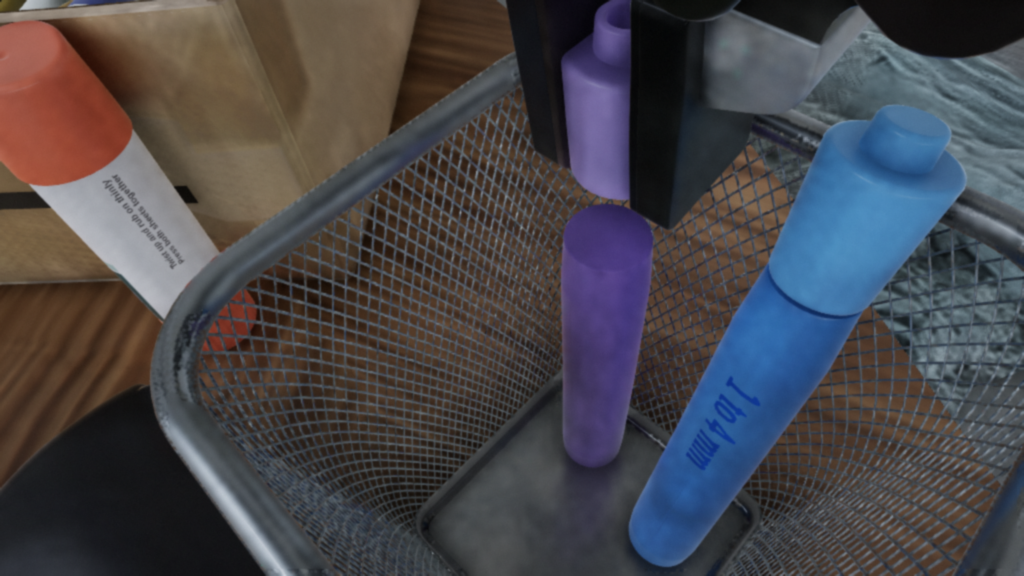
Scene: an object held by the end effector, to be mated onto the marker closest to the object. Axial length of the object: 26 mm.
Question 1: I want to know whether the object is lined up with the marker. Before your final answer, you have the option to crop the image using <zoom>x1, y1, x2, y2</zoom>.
<zoom>480, 0, 890, 410</zoom>
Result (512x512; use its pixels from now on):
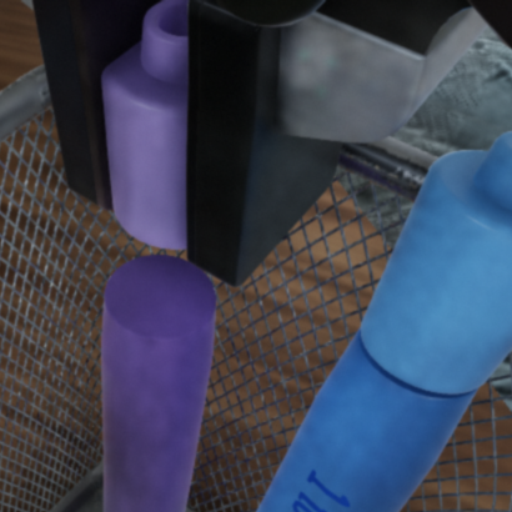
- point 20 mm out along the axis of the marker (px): (171, 185)
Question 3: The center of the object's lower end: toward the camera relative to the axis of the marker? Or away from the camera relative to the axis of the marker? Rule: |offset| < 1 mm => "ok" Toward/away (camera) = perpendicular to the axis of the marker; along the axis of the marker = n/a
away
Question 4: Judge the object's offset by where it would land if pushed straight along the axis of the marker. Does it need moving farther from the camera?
No.
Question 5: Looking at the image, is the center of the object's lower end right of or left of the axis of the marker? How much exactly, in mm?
right, 0.7 mm
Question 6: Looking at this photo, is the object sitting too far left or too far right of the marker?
It's sitting too far right.
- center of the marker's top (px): (160, 294)
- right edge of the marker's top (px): (217, 300)
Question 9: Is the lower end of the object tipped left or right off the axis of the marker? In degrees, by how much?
right, 1°
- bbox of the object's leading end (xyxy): [112, 166, 237, 252]
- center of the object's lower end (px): (174, 207)
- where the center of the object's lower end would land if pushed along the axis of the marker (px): (167, 273)
